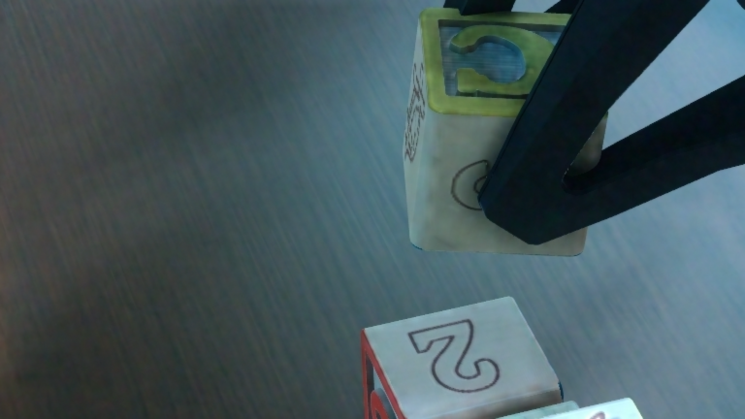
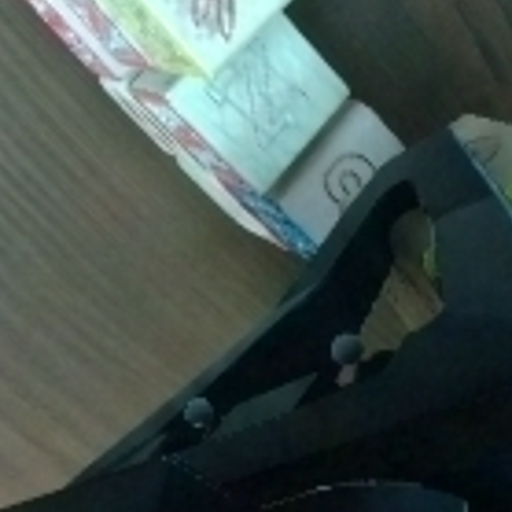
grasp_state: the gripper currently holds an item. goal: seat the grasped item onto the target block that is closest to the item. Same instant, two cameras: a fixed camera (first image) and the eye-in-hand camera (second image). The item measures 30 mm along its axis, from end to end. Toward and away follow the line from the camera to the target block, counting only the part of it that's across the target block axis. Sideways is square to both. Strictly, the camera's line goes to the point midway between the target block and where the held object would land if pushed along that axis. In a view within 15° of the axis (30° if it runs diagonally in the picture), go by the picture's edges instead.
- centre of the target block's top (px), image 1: (460, 355)
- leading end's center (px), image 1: (491, 200)
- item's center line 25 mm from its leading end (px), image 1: (508, 84)
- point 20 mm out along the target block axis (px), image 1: (458, 270)
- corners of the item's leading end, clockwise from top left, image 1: (401, 143), (567, 151), (585, 259), (410, 251)
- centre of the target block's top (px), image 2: (362, 195)
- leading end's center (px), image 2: (441, 224)
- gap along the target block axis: 40 mm
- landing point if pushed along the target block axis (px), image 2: (329, 186)
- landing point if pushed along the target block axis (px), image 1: (493, 376)

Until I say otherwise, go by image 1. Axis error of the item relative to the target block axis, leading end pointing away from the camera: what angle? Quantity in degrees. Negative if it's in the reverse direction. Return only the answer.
1

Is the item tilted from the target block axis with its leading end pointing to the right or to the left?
left

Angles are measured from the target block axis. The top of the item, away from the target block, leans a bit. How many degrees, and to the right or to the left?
7° to the right

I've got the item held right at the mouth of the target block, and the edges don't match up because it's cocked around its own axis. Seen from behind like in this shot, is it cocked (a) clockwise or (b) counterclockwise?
a

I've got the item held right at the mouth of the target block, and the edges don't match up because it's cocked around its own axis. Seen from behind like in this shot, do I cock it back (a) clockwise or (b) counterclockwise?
b

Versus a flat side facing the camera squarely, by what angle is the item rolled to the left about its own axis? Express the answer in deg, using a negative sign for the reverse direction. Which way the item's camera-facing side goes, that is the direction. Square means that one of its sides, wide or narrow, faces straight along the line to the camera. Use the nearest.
-10

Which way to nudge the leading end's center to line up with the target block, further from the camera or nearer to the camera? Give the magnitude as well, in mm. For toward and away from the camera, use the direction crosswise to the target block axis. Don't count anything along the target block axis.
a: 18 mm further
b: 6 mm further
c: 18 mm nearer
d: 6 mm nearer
b

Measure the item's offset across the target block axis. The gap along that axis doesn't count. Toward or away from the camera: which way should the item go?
Away from the camera

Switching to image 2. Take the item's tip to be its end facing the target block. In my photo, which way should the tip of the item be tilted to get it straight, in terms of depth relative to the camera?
Toward the camera

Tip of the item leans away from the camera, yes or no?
Yes
